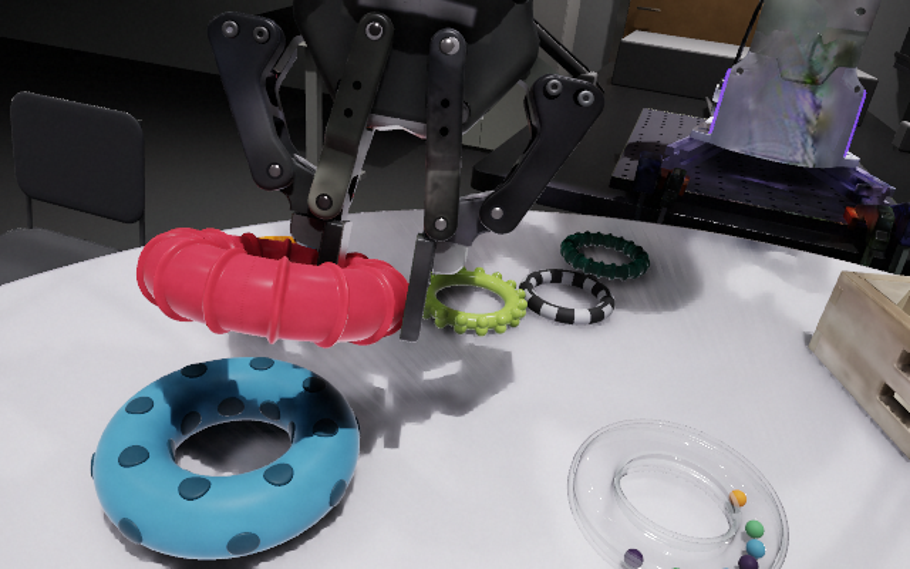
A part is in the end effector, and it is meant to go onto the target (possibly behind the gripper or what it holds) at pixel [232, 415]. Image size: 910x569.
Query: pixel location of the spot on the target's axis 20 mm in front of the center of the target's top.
(228, 372)
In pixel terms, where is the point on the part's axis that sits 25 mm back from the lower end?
(286, 254)
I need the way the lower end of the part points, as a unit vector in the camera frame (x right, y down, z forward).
[-0.19, 0.98, 0.11]
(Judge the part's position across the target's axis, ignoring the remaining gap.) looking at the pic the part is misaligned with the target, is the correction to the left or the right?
to the left
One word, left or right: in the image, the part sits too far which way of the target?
right
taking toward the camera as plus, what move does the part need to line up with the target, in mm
+9.4 mm
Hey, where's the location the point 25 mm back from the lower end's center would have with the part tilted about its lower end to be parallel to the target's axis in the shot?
(274, 261)
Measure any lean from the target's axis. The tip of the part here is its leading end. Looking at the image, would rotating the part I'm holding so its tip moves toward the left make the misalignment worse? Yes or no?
Yes
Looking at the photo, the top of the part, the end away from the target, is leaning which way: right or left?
right
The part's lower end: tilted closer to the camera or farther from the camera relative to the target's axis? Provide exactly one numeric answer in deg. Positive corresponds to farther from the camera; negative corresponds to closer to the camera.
-20
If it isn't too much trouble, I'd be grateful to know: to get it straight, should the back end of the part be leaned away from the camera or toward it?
Toward
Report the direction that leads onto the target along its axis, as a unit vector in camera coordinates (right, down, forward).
[-0.11, 0.87, 0.48]
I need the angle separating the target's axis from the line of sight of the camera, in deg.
50°
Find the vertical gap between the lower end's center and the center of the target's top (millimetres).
35.3 mm
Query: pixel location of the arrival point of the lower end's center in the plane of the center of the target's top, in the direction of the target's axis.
(277, 395)
